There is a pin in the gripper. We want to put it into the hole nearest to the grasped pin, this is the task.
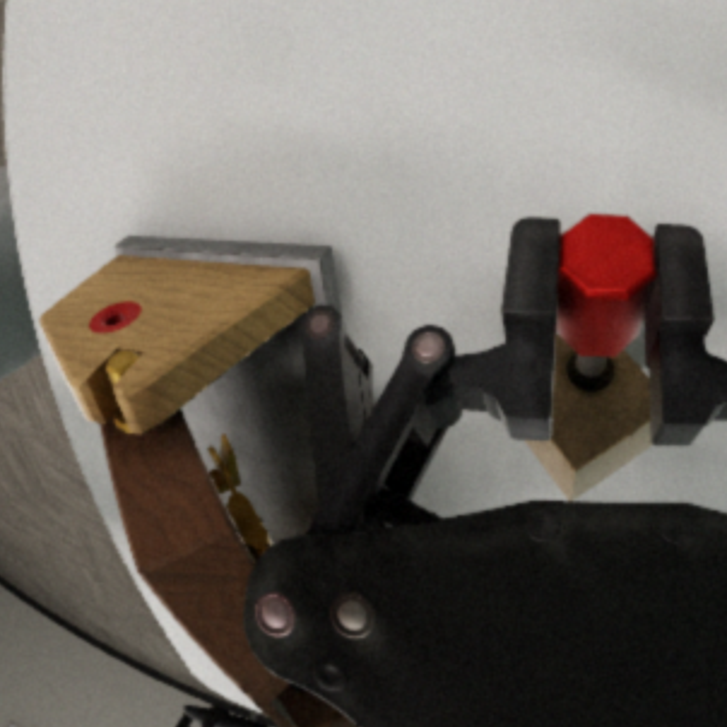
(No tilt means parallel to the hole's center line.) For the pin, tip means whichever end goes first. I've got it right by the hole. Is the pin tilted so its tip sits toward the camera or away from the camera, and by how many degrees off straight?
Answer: Tip away from the camera, 9°

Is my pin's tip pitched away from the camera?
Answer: Yes.

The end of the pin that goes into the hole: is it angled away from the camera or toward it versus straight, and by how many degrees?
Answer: Away from the camera, 9°
